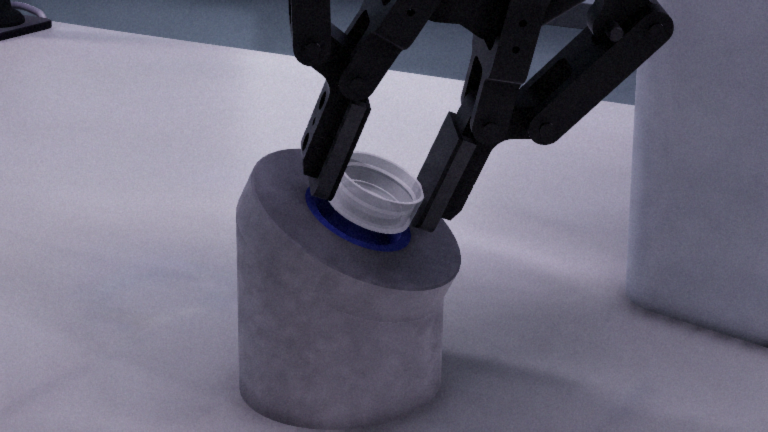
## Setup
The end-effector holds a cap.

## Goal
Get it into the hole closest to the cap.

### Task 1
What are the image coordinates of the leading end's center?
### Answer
(366, 208)

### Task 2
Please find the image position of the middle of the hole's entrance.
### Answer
(358, 215)

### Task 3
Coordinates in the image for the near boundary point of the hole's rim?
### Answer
(348, 235)

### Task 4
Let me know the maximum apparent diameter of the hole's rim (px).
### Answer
94 px

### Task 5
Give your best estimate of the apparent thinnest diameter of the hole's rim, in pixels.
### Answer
44 px

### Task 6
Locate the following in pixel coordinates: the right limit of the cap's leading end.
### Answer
(407, 228)

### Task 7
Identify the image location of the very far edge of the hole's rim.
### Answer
(368, 195)

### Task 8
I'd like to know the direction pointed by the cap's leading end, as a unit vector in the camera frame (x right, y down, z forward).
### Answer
[-0.39, 0.82, 0.43]

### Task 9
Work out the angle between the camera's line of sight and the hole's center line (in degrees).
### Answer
62 deg

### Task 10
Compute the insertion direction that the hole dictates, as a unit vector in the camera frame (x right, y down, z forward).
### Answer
[-0.41, 0.79, 0.46]

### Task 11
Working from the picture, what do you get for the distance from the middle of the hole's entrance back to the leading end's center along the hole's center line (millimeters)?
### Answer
2 mm

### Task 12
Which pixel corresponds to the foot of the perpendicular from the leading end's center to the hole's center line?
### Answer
(361, 209)

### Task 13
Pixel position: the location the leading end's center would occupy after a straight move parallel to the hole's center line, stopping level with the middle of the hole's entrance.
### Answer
(363, 213)

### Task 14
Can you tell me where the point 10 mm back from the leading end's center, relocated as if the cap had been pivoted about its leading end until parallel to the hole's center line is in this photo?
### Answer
(378, 185)

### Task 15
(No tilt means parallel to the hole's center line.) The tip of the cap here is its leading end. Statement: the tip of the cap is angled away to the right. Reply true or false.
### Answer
true

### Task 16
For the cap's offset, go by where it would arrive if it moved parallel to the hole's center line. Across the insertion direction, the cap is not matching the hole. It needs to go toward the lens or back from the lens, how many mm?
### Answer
Toward the lens, 3 mm.

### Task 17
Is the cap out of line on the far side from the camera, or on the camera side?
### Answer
On the far side from the camera, 3 mm.

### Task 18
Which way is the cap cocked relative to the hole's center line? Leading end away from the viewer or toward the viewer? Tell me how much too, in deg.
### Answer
toward, 2 deg

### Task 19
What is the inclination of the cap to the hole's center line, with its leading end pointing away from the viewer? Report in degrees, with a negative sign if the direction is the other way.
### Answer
-2
